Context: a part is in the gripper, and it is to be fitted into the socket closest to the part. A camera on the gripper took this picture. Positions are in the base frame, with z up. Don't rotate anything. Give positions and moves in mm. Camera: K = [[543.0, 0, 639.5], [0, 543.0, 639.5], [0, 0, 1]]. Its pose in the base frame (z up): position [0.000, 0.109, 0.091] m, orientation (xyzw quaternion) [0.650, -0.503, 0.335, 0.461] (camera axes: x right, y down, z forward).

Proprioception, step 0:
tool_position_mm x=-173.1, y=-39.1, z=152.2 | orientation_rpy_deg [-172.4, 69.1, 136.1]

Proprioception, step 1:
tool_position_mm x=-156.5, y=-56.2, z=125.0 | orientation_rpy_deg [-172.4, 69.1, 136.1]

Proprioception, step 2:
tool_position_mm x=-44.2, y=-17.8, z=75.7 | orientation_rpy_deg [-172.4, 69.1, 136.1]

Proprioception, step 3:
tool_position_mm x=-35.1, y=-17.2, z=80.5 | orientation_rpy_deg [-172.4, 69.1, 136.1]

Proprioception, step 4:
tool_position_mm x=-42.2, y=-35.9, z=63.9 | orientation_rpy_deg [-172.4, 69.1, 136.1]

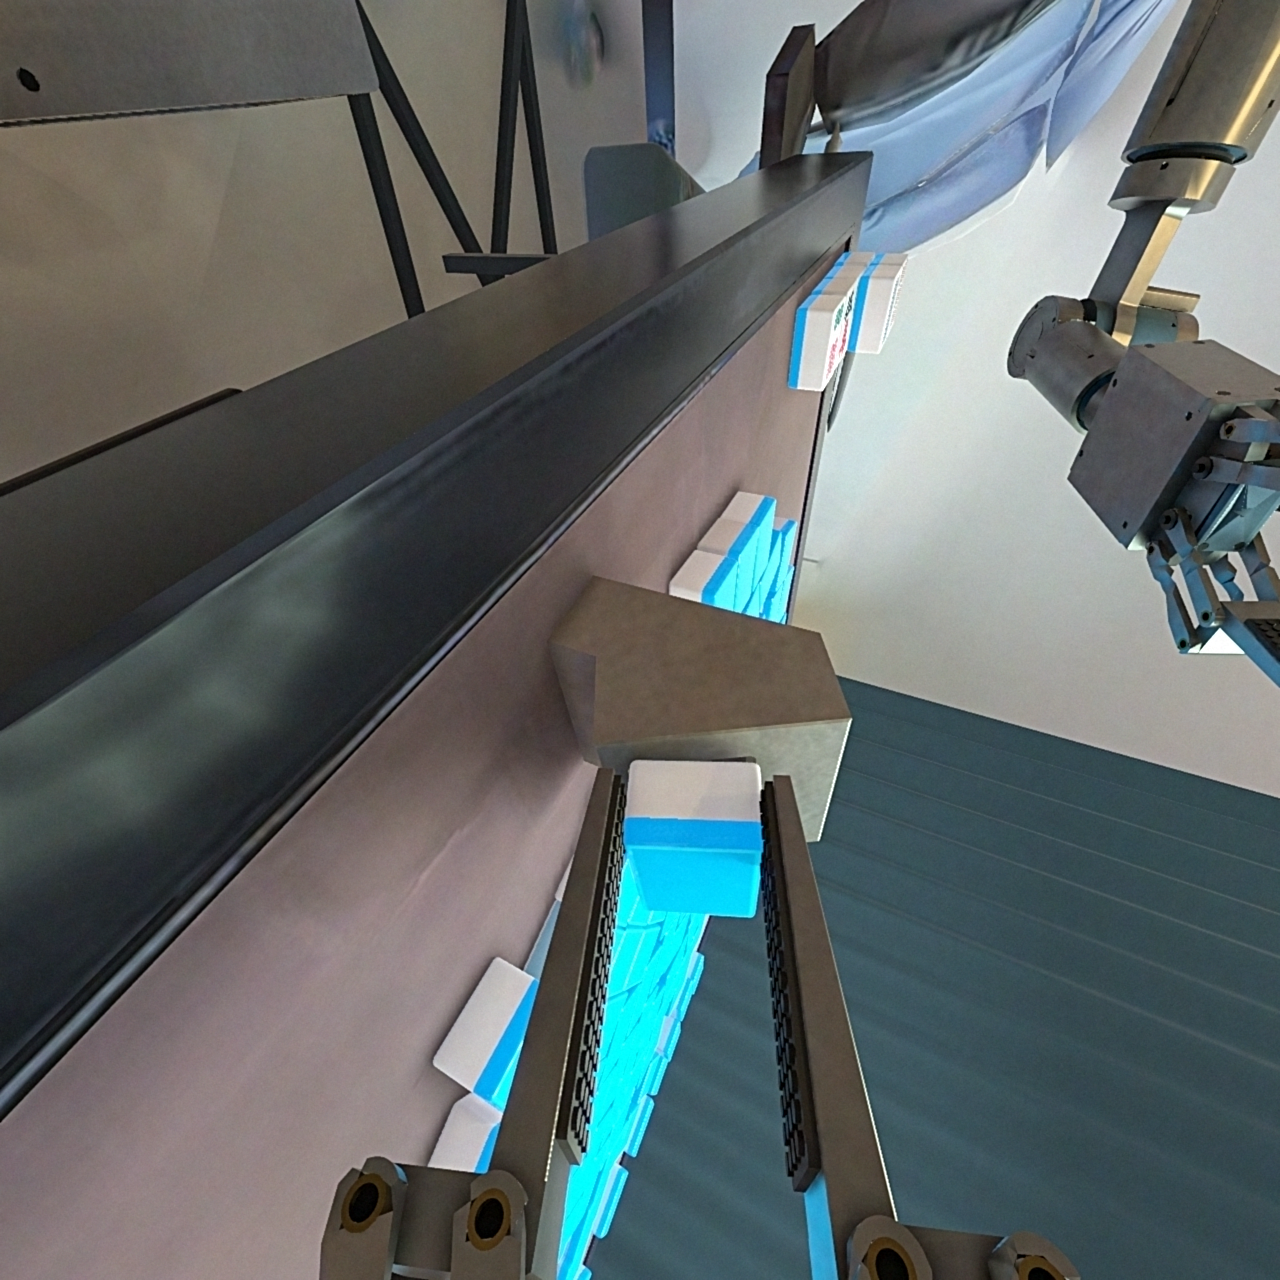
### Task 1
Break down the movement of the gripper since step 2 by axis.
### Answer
x=2.0, y=-18.1, z=-11.8
